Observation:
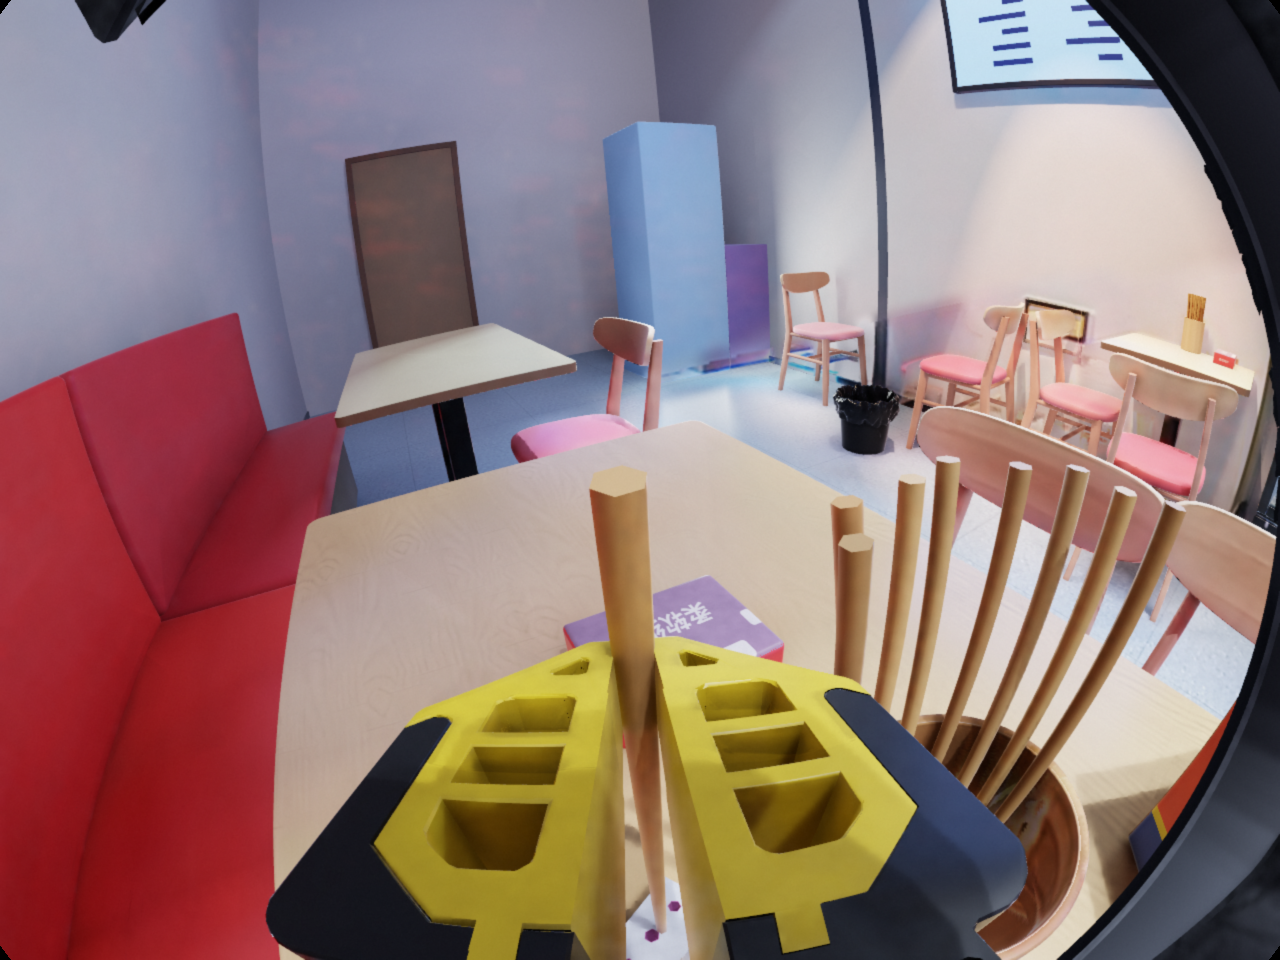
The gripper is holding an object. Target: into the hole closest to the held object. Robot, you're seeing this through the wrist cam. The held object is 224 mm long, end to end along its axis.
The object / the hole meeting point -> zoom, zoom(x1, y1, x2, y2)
zoom(590, 860, 690, 960)
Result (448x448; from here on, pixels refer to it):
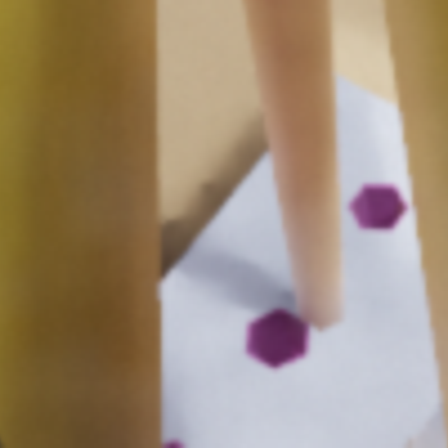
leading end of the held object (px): (322, 310)
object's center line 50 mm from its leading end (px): (308, 184)
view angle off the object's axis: 13°
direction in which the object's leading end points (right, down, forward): [0.05, 0.86, 0.50]
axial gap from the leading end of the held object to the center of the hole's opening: 7.5 mm
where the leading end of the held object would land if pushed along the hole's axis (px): (326, 330)
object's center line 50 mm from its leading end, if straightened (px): (290, 141)

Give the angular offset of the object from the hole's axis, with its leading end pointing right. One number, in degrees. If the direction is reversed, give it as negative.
-1

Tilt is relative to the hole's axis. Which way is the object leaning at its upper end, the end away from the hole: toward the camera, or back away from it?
Toward the camera

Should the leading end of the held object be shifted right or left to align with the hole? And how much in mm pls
left, 4.9 mm
